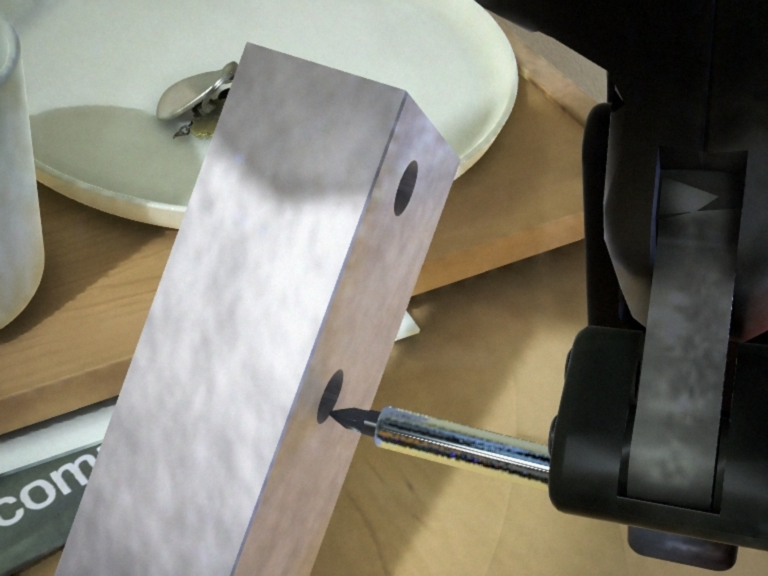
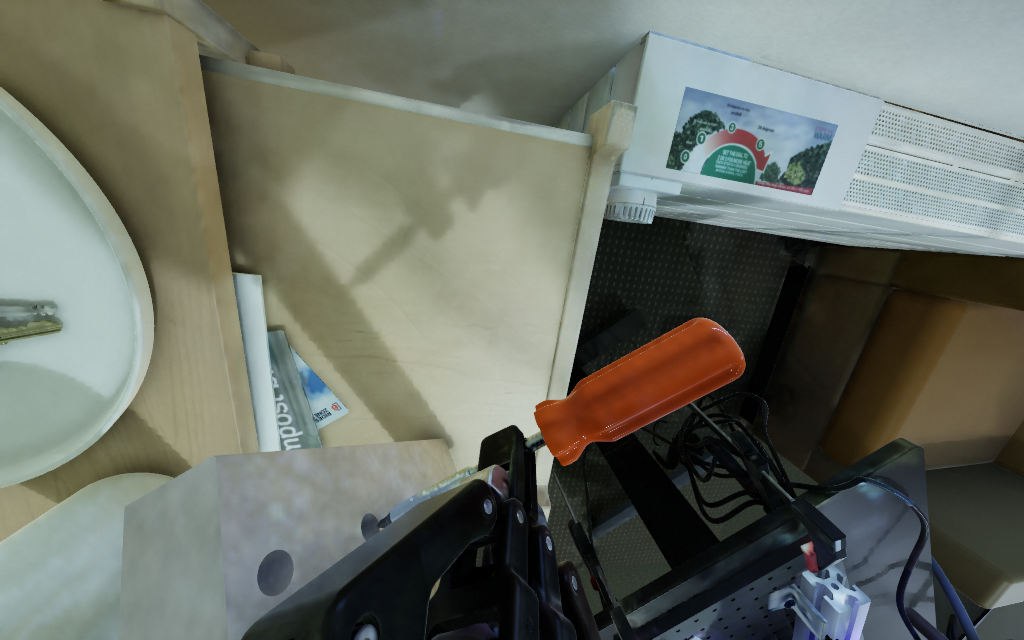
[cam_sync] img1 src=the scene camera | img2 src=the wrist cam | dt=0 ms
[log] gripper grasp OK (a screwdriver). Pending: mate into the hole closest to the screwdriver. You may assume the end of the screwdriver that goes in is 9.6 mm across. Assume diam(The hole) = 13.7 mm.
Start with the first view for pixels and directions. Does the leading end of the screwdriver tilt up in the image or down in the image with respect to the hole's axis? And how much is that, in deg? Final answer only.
down, 8°
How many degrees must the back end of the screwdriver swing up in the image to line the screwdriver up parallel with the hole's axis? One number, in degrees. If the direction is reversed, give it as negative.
-8
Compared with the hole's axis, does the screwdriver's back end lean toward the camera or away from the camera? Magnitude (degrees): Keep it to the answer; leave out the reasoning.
toward, 3°
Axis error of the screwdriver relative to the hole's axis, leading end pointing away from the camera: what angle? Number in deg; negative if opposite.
3
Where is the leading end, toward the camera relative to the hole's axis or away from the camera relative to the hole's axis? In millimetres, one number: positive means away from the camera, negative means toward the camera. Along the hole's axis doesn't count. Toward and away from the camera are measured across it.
-0.2
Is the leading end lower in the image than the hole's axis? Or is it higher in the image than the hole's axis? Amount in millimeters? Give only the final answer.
lower, 3.5 mm
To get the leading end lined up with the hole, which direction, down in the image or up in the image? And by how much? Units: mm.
up, 3.5 mm
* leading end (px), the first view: x=329, y=412
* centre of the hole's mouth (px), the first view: x=330, y=396
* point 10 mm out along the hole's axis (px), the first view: x=369, y=412
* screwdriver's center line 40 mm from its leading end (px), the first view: x=497, y=455
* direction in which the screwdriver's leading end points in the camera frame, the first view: [-0.94, -0.20, 0.28]
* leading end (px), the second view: x=377, y=525
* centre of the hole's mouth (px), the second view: x=370, y=527
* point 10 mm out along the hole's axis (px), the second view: x=387, y=518
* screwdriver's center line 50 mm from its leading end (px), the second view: x=455, y=484
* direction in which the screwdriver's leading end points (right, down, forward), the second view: [-0.84, 0.52, 0.16]
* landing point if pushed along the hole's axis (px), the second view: x=375, y=527
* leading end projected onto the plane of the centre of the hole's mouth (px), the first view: x=324, y=410
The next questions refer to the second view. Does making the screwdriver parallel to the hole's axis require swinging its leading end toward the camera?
yes
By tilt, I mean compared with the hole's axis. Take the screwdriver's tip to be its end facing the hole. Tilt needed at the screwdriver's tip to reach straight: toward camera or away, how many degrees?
Toward, 8°
